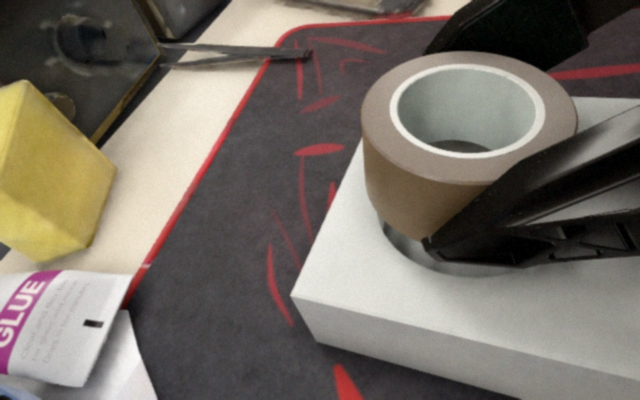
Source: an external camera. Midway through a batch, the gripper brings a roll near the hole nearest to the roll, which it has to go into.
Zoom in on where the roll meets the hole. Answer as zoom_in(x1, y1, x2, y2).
zoom_in(230, 20, 610, 400)
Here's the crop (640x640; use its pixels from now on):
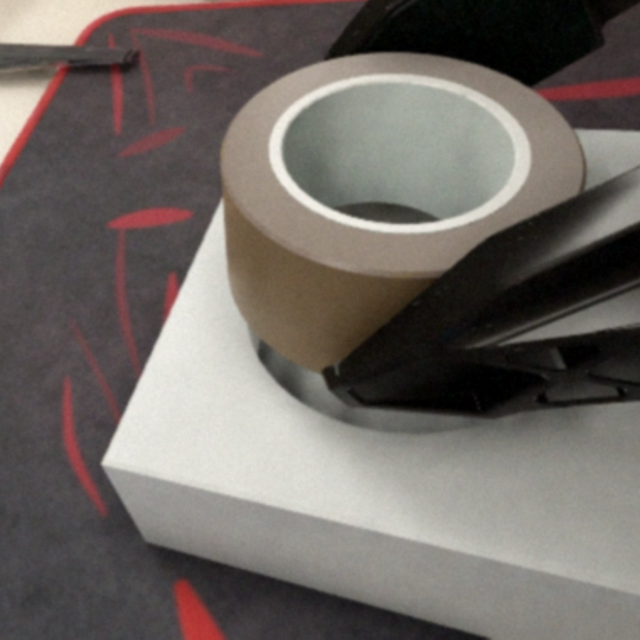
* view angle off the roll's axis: 44 degrees
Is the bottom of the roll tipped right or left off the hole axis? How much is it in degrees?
7 degrees left
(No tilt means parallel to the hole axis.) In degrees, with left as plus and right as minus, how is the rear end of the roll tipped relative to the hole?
-7°
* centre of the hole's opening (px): (403, 296)
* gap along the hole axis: 8.4 mm
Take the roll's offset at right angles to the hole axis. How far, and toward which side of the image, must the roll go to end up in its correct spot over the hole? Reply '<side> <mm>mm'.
right 4.0mm
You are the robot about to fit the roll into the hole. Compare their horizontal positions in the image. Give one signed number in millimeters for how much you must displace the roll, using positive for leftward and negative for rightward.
-4.0 mm
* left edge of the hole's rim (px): (246, 301)
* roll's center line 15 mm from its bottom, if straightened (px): (374, 199)
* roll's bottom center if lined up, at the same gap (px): (403, 262)
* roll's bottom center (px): (378, 266)
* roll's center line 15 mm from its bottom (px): (387, 197)
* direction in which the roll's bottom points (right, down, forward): [0.12, 0.65, 0.75]
